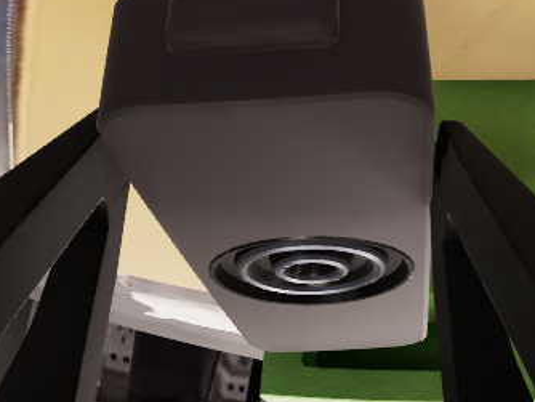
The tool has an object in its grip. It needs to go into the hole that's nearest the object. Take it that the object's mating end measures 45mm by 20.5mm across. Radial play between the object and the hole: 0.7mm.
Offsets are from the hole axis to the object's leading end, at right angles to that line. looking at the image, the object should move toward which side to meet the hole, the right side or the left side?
the right side

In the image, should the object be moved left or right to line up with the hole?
Right

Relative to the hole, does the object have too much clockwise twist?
No.

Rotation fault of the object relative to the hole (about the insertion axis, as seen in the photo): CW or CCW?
CCW

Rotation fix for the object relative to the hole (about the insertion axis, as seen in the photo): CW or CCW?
CW

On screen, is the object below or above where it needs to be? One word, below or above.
above

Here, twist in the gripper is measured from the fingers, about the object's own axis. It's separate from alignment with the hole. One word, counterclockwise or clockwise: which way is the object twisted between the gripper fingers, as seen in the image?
counterclockwise

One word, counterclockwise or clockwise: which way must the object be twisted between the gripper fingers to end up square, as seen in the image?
clockwise

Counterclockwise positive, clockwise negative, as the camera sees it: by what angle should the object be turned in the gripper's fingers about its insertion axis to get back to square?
-3°
